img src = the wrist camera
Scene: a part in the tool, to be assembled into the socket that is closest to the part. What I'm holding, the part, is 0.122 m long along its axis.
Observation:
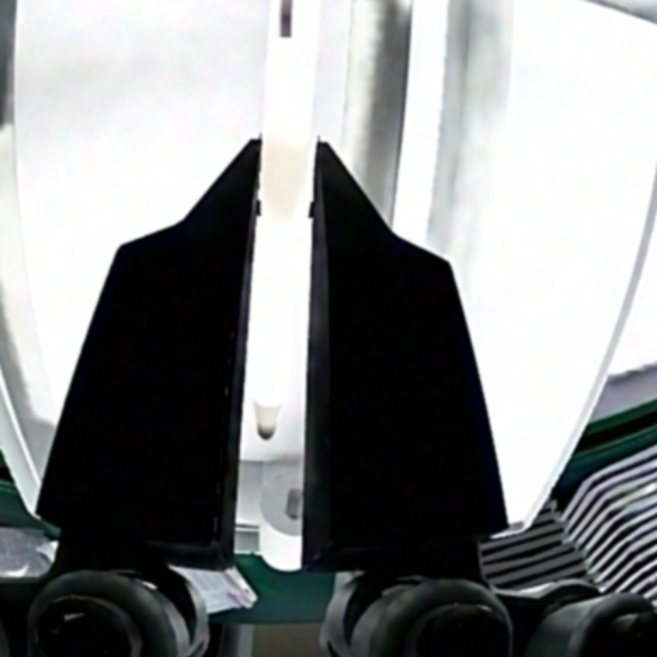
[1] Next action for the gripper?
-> Tilt the part's tail end 14.6 deg nearer to the camera, pivoting on its leading end. Move the part 9 mm to the right and 7 mm nearer to the camera. Then slide it straight in.
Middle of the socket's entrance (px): (297, 503)
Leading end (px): (266, 436)
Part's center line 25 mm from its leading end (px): (271, 352)
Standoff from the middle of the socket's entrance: 25 mm
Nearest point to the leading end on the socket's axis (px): (305, 467)
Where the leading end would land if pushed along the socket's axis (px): (264, 476)
